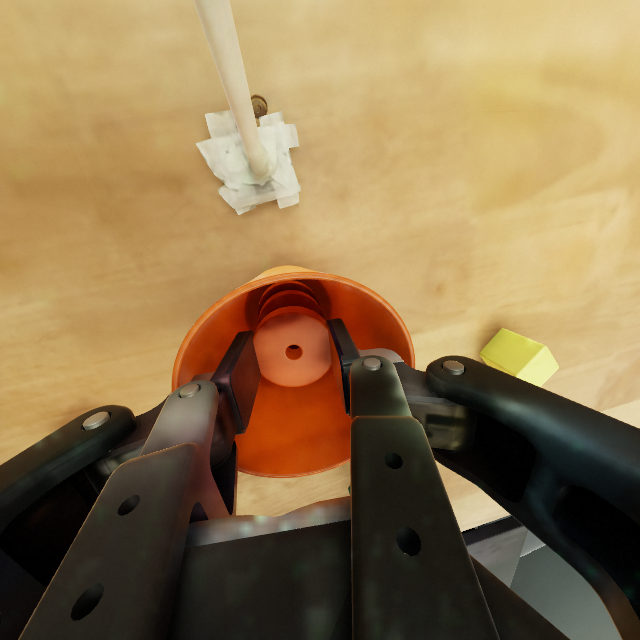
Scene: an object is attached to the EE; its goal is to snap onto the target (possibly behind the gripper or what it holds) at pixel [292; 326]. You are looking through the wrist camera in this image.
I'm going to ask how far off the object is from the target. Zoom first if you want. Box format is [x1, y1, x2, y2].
[180, 250, 340, 410]
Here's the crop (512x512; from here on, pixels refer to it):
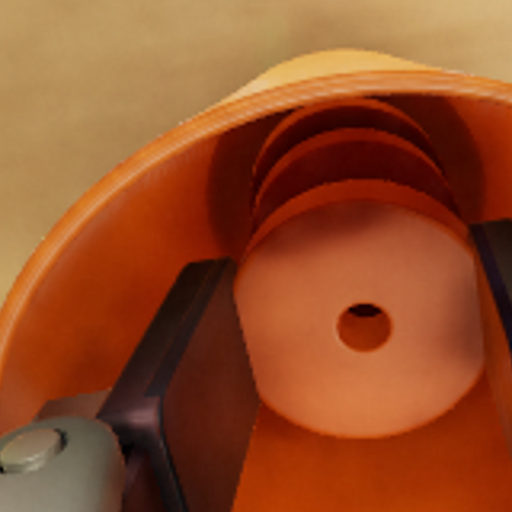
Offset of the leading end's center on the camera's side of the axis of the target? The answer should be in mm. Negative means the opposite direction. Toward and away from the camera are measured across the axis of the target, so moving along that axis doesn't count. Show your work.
Leading end at (365, 295), target at (359, 244)
Gap along the axis ≈ 20.4 mm
Pushed straight on, it lands at (355, 244)
Its miss has a component of 0.8 px toward the camera
Scale that way ≈ 5.31 px/mm
Offset = 0.8 / 5.31 = 0.2 mm
So: 0.2
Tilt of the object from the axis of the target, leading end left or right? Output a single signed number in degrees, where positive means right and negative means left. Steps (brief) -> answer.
Leading end at (365, 295)
10 mm back along its center line: (363, 329)
If it were straight, that would be at (370, 328)
The difference has a component of 7.2 px left
At about 7.4 px/mm, that's 7.2 / 7.4 = 1.0 mm
Its tail end leans asin(1.0 / 10) = 6° that way, so its leading end points right
So: 6
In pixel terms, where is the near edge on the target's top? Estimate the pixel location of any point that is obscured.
(340, 141)
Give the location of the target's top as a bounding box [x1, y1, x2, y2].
[249, 140, 463, 336]
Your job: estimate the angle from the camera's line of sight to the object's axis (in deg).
27°
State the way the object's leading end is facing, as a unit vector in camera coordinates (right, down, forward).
[-0.09, -0.36, 0.93]
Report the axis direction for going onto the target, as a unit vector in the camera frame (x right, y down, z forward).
[-0.18, -0.35, 0.92]
